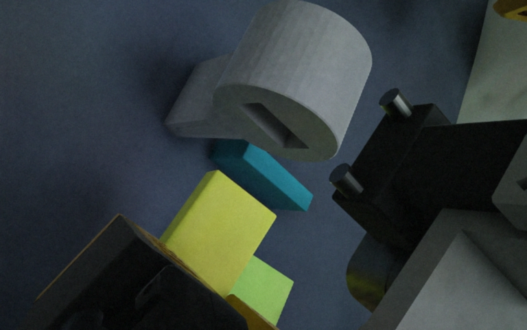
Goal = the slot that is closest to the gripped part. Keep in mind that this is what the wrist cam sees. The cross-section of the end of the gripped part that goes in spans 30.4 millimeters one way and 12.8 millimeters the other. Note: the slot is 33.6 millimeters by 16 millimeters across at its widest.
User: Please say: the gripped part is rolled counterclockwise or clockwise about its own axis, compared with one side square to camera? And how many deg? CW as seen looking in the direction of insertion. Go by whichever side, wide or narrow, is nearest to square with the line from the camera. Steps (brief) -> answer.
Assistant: Across its leading end, its midline runs from (212, 169) to (271, 215)
Square to the camera, that would run from (210, 171) to (274, 214)
So it's rolled about 16° clockwise
Answer: Clockwise, 16°
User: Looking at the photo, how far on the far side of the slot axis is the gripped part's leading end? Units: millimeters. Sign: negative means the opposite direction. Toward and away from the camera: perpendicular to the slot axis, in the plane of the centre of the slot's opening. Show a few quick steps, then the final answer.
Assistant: Leading end at (242, 192), slot at (273, 126)
Gap along the axis ≈ 32.3 mm
Pushed straight in, it lands at (274, 124)
Its miss has a component of 2.1 px towards the camera
Scale that way ≈ 1.02 px/mm
Offset = 2.1 / 1.02 = 2.1 mm
Answer: -2.1
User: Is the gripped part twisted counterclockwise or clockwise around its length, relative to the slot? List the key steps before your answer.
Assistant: Across its leading end, its midline runs from (212, 169) to (271, 215)
Matched to the slot, that would run from (218, 169) to (264, 214)
So it's rolled about 20° counterclockwise
Answer: Counterclockwise
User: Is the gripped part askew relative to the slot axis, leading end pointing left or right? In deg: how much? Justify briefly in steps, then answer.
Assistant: Leading end at (242, 192)
30 mm back along its center line: (198, 258)
If it were straight, that would be at (209, 264)
The difference has a component of 12.1 px left
At about 2.71 px/mm, that's 12.1 / 2.71 = 4.5 mm
Its tail end leans asin(4.5 / 30) = 9° that way, so its leading end points right
Answer: Right, 9°
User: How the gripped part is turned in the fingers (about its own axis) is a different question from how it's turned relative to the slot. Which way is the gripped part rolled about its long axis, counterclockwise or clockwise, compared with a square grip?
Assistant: Counterclockwise
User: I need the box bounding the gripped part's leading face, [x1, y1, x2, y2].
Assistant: [207, 169, 276, 215]
